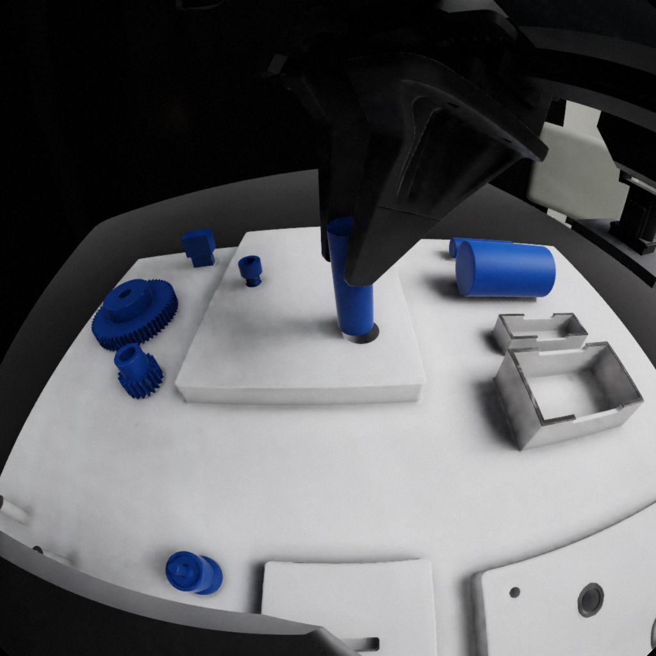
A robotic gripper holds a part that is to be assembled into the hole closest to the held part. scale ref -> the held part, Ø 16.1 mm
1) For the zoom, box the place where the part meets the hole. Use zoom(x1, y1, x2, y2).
zoom(270, 180, 440, 350)
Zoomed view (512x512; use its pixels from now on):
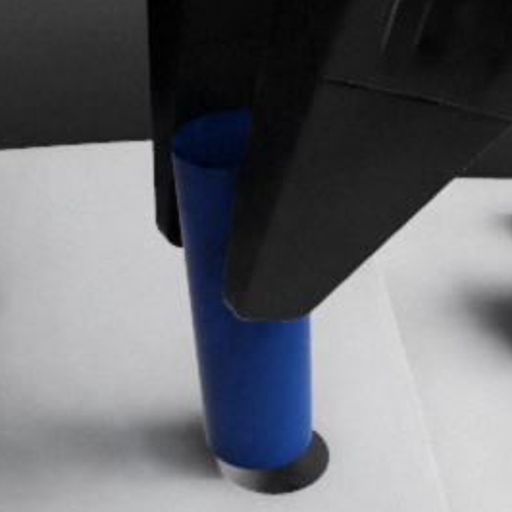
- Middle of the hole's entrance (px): [273, 453]
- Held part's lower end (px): [259, 433]
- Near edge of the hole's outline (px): [272, 493]
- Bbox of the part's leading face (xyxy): [206, 398, 312, 472]
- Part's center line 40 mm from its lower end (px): [242, 200]
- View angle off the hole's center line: 47.6°
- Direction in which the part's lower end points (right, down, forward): [0.11, 0.71, 0.69]
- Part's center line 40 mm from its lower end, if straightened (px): [258, 193]
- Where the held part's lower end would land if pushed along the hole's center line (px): [259, 445]

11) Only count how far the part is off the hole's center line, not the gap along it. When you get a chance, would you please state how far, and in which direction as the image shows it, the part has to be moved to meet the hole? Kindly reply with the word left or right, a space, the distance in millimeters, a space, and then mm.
right 2.1 mm

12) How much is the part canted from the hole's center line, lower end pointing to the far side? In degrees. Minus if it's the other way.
2.6

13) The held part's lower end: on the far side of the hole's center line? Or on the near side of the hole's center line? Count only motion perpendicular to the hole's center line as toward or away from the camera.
Far side

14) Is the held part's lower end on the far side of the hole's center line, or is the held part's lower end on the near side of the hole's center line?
Far side
